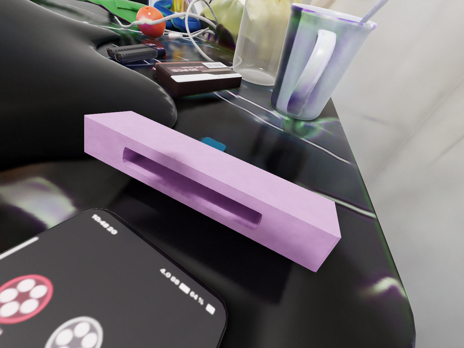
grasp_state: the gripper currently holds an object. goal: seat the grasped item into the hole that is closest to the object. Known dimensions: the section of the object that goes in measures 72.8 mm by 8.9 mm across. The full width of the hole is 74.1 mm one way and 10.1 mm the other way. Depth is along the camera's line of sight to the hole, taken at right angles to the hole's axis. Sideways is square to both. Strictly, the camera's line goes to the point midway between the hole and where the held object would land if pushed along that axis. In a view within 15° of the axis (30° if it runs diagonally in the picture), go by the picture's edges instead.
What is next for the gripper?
Turn the object 12° counterclockwise, as seen from its rear end. Move the object 16.1 mm up in the image and 20.0 mm toward the camera. Then push it straight in.
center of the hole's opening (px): [186, 187]
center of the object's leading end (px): [163, 256]
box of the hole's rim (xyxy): [122, 147, 261, 230]
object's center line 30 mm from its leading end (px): [102, 321]
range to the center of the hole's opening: 10.0 cm
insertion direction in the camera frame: [0.34, -0.33, 0.88]
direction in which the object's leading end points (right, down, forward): [0.34, -0.33, 0.88]
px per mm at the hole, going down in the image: 2.2
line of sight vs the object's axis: 55°
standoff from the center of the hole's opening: 18.0 mm
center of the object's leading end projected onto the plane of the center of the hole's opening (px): [185, 232]
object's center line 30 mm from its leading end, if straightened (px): [102, 321]
